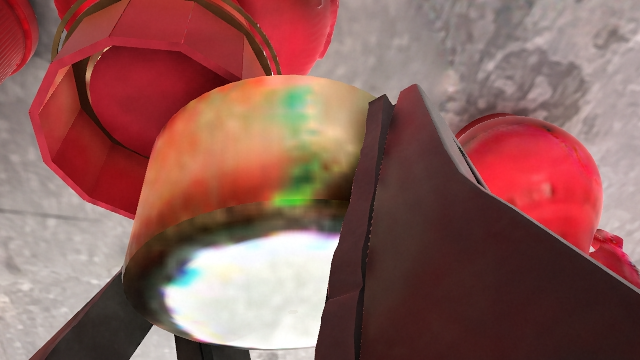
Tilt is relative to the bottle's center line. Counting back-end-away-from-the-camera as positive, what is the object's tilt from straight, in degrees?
10 degrees
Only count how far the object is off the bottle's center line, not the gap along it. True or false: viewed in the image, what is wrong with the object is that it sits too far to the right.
True
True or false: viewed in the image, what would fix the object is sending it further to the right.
False
